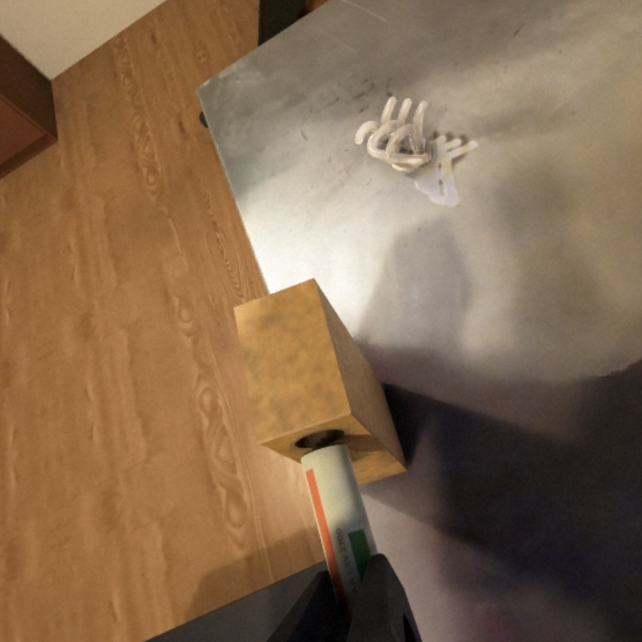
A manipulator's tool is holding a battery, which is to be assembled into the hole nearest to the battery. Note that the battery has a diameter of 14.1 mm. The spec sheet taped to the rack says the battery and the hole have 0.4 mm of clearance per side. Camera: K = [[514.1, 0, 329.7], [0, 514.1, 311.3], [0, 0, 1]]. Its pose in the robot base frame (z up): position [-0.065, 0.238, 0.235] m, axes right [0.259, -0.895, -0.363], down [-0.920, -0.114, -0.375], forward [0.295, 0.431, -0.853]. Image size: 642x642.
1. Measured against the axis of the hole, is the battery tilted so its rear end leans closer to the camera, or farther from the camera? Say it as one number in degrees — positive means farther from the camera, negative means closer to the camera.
3
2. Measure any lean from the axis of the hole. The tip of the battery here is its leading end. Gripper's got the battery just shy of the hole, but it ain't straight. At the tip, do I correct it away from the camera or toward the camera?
Away
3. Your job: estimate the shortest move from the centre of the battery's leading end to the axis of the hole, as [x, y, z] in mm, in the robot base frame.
[0.5, -0.9, 3.5]
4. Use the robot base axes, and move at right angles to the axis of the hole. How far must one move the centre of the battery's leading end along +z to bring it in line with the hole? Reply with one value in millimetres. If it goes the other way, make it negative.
4
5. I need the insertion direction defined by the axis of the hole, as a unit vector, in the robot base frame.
[0.86, 0.51, 0.00]
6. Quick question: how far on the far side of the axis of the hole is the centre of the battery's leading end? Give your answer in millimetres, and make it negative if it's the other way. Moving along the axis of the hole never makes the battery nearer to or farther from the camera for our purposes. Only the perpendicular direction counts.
4
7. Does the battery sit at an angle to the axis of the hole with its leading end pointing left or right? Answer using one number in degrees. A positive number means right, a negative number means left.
-2
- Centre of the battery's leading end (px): (323, 450)
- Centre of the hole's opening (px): (319, 439)
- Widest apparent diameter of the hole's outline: 51 px
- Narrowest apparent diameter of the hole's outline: 14 px
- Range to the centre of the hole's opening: 15.5 cm
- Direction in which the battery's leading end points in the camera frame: [-0.27, -0.86, 0.43]
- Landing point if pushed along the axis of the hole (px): (321, 442)
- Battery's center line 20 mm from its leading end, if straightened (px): (339, 520)
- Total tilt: 3°
